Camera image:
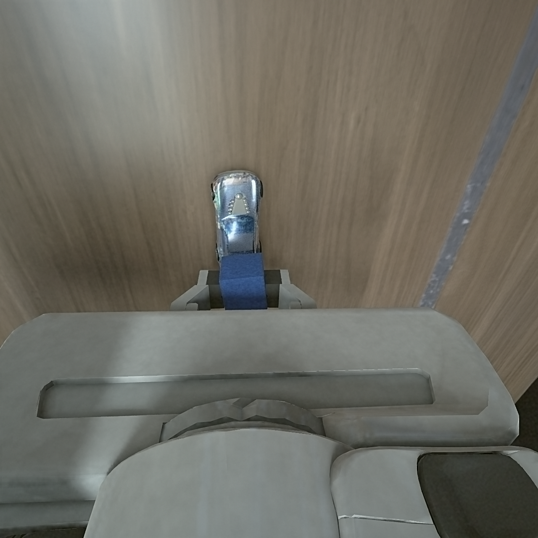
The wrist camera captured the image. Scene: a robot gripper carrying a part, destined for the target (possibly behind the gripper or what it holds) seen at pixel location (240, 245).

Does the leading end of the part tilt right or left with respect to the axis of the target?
Right
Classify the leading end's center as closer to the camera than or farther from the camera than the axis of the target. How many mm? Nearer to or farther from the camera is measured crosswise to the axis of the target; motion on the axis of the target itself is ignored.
Farther, 1.6 mm
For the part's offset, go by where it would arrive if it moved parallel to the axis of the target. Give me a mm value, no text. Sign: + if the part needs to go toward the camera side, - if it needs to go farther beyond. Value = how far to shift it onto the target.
1.6
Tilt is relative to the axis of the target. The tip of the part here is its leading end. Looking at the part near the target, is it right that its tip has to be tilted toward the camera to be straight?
Yes
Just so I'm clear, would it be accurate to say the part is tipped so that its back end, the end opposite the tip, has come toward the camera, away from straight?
Yes
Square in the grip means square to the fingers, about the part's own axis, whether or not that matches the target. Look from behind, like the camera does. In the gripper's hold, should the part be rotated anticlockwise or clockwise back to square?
It should be rotated clockwise by 7 degrees.
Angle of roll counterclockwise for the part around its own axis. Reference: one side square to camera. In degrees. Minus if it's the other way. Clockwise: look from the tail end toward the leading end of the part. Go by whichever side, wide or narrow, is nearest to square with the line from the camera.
7
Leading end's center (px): (244, 270)
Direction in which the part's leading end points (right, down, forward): [-0.06, -0.58, 0.81]
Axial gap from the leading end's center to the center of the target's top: 25.9 mm
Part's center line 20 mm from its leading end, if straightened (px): (249, 290)
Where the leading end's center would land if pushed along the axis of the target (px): (238, 248)
